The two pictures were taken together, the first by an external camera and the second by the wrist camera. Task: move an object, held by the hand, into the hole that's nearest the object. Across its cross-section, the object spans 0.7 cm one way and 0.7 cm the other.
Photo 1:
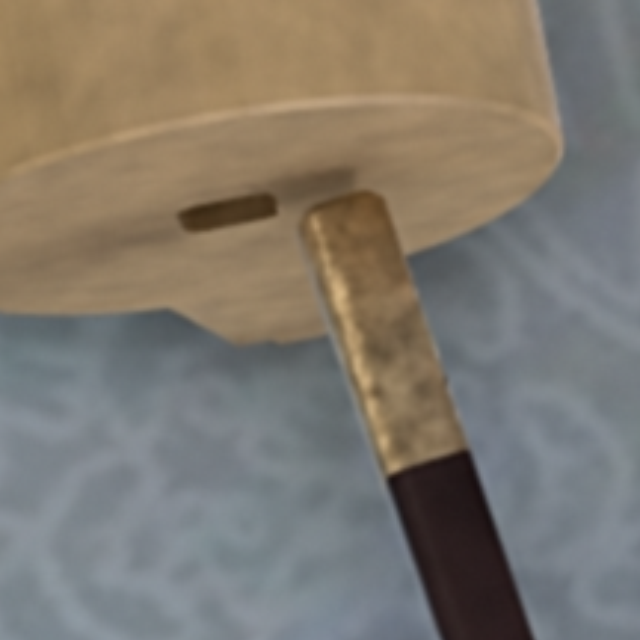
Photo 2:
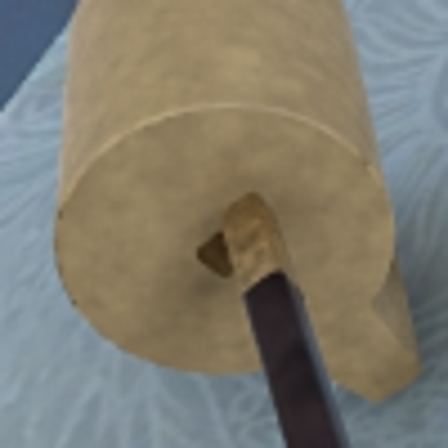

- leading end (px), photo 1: [336, 207]
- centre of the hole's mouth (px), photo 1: [228, 213]
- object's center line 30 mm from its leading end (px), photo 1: [461, 570]
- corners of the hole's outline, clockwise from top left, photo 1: [172, 210], [271, 190], [284, 215], [186, 235]
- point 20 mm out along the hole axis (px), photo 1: [273, 462]
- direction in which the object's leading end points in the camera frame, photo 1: [-0.31, -0.92, 0.24]
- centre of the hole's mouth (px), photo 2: [226, 253]
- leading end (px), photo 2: [247, 214]
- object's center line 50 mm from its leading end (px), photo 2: [313, 428]
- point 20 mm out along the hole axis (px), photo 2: [232, 340]
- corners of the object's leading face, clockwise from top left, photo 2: [214, 212], [252, 184], [280, 216], [242, 243]
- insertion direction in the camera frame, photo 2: [-0.07, -0.73, 0.68]
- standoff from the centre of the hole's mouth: 2.5 mm
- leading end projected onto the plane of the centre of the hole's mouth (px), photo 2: [246, 204]
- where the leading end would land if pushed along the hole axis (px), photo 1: [331, 176]
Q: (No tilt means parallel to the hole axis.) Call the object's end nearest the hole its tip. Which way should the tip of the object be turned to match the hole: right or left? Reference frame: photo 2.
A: Right
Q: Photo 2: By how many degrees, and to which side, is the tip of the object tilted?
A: 6° to the left
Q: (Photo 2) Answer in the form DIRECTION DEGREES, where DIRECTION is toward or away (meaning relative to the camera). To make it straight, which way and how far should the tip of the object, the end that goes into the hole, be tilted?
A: toward 6
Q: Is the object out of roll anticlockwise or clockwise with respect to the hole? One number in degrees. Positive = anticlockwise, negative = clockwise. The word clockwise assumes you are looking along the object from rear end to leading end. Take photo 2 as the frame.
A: -8
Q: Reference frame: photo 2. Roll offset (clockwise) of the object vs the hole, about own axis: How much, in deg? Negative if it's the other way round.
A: 8
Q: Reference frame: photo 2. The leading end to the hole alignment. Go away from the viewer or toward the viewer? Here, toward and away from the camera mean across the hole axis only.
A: away
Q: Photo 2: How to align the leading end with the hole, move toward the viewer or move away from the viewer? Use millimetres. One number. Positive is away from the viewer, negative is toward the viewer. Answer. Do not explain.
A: 8.9
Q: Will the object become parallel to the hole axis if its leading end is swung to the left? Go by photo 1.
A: no
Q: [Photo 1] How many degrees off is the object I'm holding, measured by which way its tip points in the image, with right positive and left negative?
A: -8°
